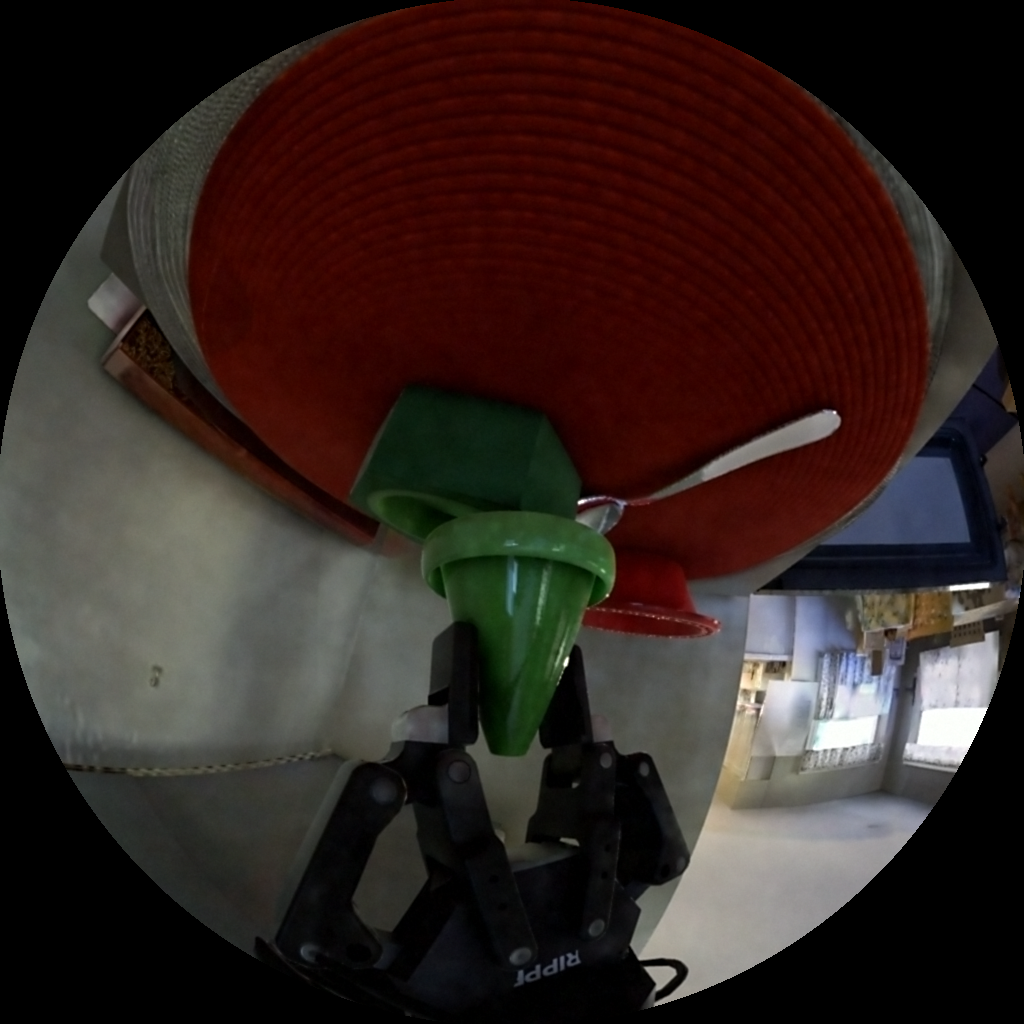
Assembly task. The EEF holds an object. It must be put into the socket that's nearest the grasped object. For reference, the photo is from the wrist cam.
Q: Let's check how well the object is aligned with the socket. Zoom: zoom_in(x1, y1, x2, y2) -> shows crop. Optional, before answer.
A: zoom_in(280, 360, 860, 940)
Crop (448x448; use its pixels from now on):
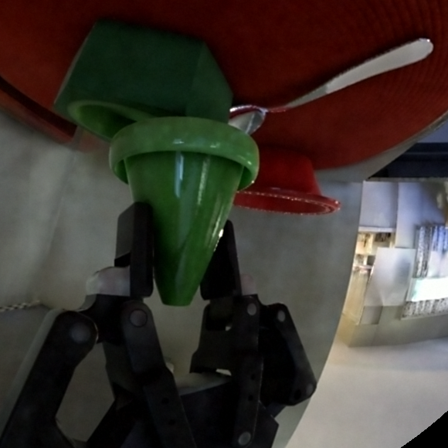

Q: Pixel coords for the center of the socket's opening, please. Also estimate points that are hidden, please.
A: (131, 132)

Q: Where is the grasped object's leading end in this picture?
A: (184, 153)

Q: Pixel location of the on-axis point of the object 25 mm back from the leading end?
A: (181, 204)

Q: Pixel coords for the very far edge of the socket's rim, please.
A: (132, 145)

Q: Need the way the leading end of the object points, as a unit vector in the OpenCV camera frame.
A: [0.05, -0.85, 0.52]

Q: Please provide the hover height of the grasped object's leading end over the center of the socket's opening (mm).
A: 10.9

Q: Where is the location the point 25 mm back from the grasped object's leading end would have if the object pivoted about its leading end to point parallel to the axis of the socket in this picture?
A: (171, 204)

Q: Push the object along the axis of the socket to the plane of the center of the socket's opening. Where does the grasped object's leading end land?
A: (189, 132)

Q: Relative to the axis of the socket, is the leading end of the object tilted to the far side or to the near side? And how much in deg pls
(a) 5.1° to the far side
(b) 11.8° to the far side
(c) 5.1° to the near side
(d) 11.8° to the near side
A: b

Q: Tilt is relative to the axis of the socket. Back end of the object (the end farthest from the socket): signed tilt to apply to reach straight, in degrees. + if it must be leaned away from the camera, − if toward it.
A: 11.8°

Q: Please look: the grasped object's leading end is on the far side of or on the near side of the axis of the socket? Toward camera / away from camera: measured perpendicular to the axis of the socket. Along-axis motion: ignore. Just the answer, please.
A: near side

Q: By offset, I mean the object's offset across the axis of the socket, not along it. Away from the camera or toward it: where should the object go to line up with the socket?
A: Away from it

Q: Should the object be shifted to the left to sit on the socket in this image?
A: Yes

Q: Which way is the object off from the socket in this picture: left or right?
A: right

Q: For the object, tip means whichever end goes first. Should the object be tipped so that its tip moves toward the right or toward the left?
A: Its tip should move toward the right.

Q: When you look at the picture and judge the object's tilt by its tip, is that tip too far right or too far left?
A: The tip is too far left.
